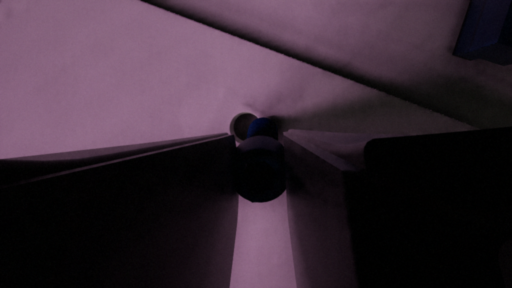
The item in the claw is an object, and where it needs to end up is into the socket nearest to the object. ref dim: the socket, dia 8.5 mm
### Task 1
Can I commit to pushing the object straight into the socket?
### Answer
Not yet. Swing the object's back end 18° toward the top of the picture, pivoting on its leading end. Shift the object 4.7 mm left and 0.7 mm toward the top of the picture. Then slide it straight in.
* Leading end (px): (263, 130)
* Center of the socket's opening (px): (245, 128)
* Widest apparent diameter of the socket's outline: 32 px
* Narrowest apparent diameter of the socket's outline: 31 px
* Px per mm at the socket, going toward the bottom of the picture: 3.6
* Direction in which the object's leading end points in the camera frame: [0.04, -0.36, 0.93]
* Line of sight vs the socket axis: 2°
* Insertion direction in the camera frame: [0.01, -0.06, 1.00]
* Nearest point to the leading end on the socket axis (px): (245, 128)
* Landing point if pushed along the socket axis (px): (263, 130)
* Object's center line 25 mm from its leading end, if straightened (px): (263, 134)
